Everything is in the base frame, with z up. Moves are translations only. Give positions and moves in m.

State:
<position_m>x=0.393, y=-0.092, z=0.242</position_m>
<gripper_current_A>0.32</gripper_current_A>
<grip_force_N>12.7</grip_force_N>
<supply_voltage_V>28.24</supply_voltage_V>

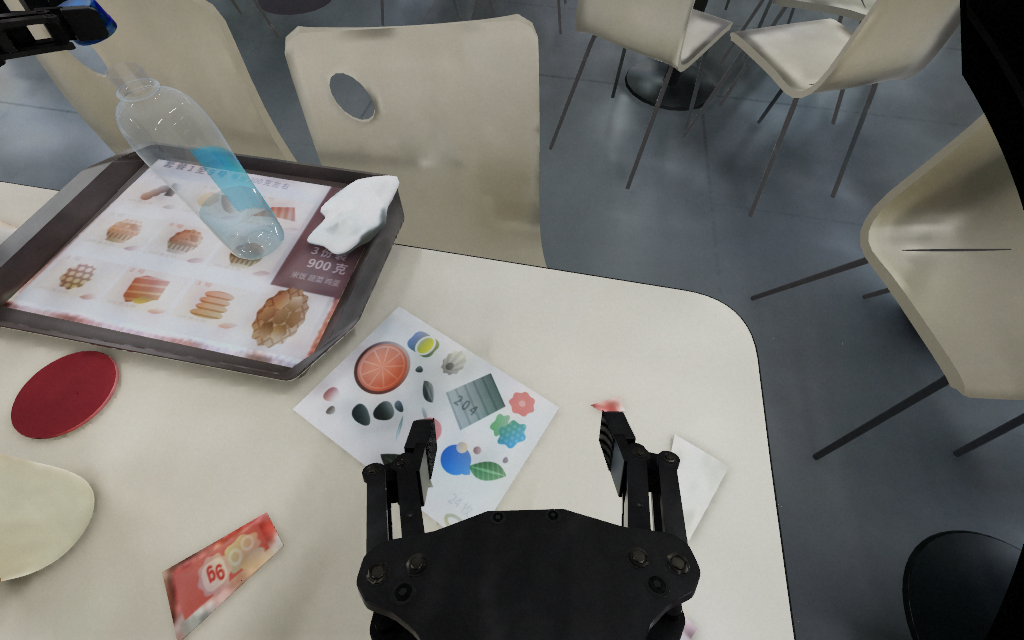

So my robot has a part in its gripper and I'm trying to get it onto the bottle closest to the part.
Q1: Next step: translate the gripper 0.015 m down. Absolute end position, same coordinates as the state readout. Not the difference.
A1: x=0.393, y=-0.092, z=0.227
